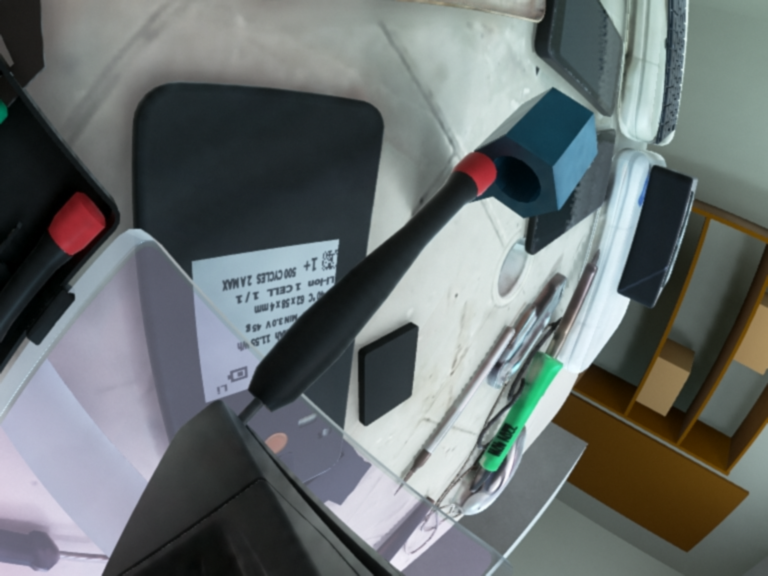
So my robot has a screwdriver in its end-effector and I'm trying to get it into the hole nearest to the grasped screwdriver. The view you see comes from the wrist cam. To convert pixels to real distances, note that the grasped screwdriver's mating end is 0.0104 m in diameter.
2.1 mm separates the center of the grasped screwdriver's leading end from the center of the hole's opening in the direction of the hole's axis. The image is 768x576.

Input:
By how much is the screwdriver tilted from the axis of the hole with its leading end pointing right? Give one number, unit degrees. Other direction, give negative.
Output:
-1
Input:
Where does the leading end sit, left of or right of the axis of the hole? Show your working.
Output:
Leading end at [480, 167], hole at [515, 180]
Gap along the axis ≈ 2.1 mm
Pushed straight in, it lands at [484, 163]
Its miss has a component of 34.1 px left
Scale that way ≈ 3.62 px/mm
Offset = 34.1 / 3.62 = 9.4 mm
Answer: left
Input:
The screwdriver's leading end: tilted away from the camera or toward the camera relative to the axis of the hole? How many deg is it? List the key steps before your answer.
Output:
If it were straight, the screwdriver would be seen about 51° from end-on
It's seen about 39° from end-on
Its back end leans 51 - 39 = 12° toward the camera, so its leading end points away from the camera
Answer: away, 12°
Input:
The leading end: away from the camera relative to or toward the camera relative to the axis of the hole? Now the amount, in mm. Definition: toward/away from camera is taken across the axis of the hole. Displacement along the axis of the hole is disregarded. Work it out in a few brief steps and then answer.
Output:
Leading end at [480, 167], hole at [515, 180]
Gap along the axis ≈ 2.1 mm
Pushed straight in, it lands at [484, 163]
Its miss has a component of 8.4 px away from the camera
Scale that way ≈ 2.28 px/mm
Offset = 8.4 / 2.28 = 3.7 mm
Answer: away, 3.7 mm
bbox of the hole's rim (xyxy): [491, 155, 541, 202]
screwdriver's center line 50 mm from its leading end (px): [370, 283]
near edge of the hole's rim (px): [529, 166]
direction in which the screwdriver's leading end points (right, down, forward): [0.59, -0.65, 0.47]
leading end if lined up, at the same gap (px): [511, 184]
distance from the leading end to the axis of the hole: 10.1 mm
